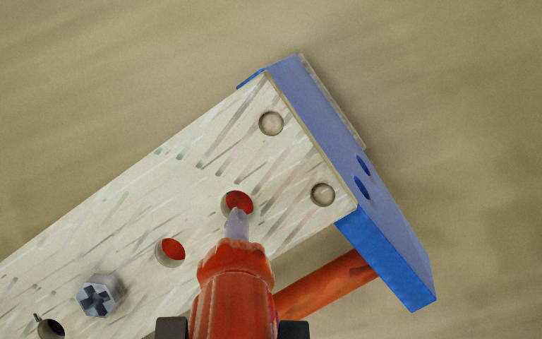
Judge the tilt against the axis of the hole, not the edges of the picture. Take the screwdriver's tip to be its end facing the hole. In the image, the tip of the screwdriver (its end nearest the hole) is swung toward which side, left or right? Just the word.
left

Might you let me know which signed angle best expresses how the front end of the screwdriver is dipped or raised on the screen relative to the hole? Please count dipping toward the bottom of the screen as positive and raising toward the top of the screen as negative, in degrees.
-2°

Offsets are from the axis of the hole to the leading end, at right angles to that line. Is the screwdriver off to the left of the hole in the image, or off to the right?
It's off to the right.

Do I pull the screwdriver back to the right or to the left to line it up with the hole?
left

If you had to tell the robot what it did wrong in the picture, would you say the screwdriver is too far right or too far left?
I'd say it's too far right.
